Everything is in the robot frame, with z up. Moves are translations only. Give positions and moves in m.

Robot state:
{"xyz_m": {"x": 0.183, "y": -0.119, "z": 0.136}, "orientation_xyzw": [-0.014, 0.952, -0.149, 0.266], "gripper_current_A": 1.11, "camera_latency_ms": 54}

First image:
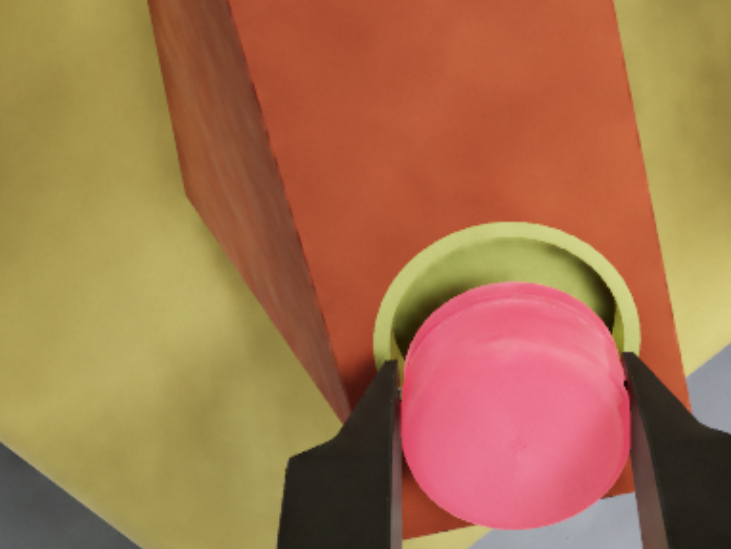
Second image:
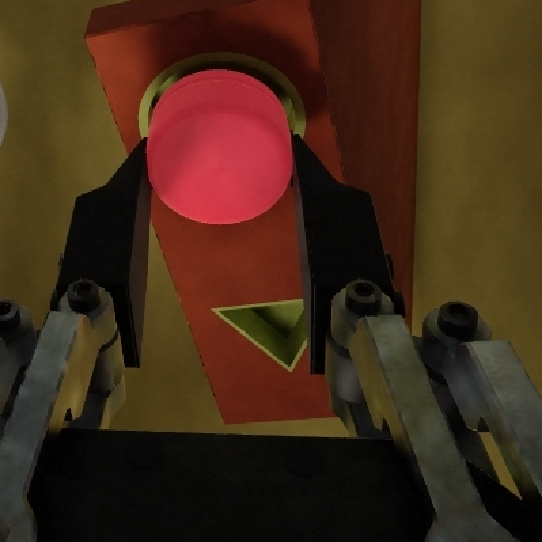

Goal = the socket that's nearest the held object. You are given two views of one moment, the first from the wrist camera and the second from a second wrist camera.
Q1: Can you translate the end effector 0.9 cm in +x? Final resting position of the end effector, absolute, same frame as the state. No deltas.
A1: {"x": 0.192, "y": -0.119, "z": 0.136}
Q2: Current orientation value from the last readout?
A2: [-0.014, 0.952, -0.149, 0.266]
